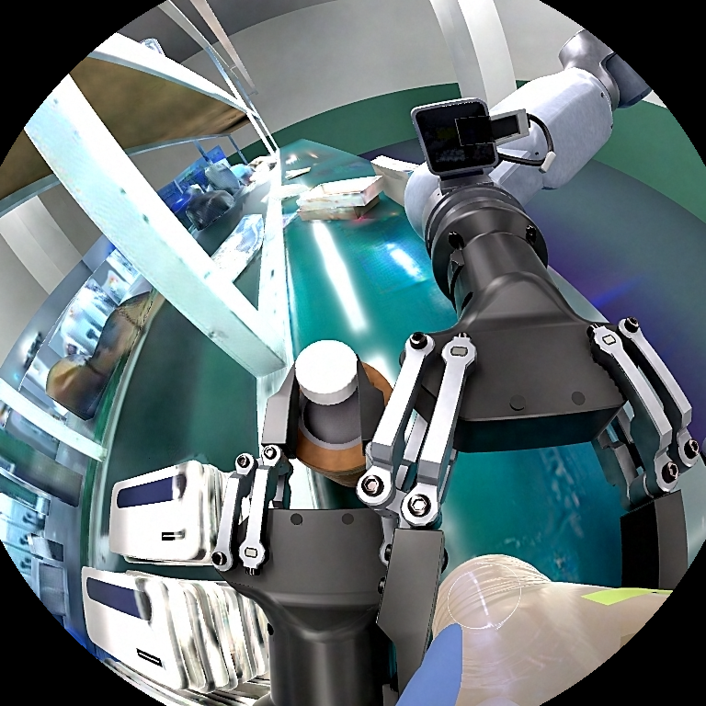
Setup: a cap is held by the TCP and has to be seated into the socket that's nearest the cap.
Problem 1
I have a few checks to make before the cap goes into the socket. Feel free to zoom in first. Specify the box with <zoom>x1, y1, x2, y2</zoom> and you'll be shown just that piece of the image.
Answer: <zoom>240, 300, 420, 480</zoom>
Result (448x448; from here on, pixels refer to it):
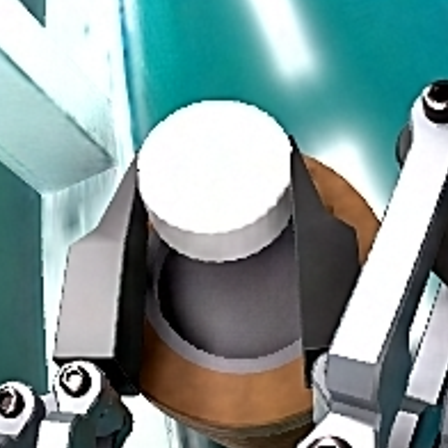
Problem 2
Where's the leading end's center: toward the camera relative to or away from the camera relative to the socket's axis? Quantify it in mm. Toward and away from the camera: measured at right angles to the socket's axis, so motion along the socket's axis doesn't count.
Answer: away, 19.4 mm
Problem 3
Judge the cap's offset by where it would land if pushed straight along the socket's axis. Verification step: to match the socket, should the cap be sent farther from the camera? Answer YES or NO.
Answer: NO
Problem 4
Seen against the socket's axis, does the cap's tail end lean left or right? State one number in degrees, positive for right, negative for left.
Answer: -3
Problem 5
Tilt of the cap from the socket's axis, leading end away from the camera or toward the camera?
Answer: toward
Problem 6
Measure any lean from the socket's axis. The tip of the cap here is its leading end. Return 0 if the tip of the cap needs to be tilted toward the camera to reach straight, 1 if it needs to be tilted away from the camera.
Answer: 1
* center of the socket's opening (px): x=241, y=272
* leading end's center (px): x=221, y=194
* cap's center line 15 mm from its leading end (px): x=213, y=161
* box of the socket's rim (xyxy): [152, 193, 330, 359]
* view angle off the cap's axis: 32 degrees
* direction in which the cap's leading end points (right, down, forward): [0.04, 0.59, 0.81]
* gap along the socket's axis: 4.1 mm
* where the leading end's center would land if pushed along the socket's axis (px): x=222, y=202
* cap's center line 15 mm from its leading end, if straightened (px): x=217, y=164
